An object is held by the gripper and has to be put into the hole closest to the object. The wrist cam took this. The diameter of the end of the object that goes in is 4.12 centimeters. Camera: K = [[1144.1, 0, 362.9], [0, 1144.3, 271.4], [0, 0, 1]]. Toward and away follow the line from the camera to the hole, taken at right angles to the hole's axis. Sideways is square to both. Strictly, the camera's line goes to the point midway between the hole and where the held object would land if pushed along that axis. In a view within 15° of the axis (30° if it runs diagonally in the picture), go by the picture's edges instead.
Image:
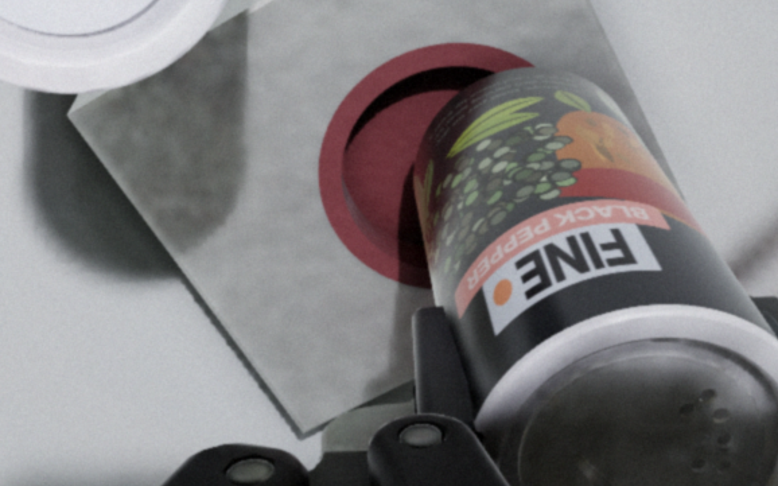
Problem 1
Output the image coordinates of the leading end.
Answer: (525,174)
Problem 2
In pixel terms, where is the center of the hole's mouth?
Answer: (451,173)
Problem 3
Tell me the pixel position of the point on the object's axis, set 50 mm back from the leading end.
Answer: (580,309)
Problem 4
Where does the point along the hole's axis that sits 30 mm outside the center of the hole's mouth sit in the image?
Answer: (471,243)
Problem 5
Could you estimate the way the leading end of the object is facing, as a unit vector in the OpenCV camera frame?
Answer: [-0.04, -0.47, 0.88]
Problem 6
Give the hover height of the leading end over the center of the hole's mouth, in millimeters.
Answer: 6.6 mm
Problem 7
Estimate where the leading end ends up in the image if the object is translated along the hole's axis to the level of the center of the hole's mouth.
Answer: (519,160)
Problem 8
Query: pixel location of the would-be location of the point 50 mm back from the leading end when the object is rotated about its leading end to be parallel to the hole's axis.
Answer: (582,309)
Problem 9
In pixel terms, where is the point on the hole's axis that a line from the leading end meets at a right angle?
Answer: (455,186)
